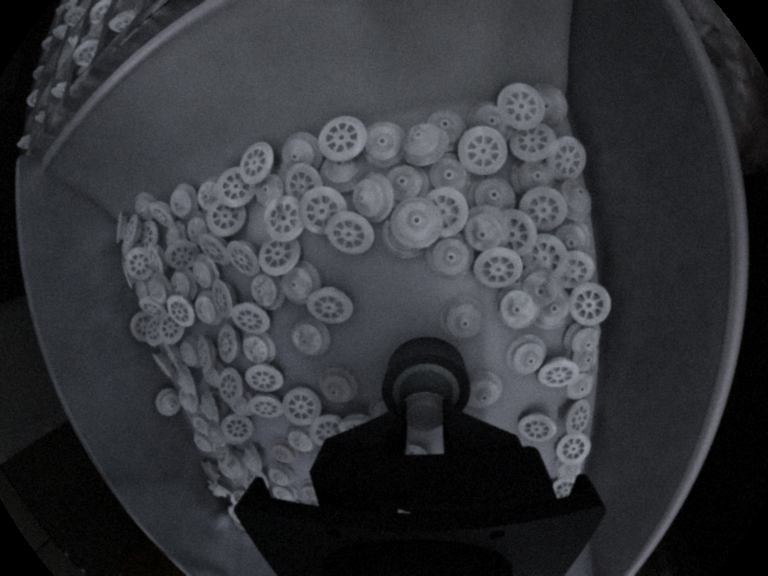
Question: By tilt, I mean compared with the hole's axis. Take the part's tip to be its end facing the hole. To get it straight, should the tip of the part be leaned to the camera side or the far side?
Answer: Lean it 8° to the far side.
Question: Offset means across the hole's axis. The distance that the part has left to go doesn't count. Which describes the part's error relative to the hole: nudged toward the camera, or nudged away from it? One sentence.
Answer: It's nudged away from the camera.
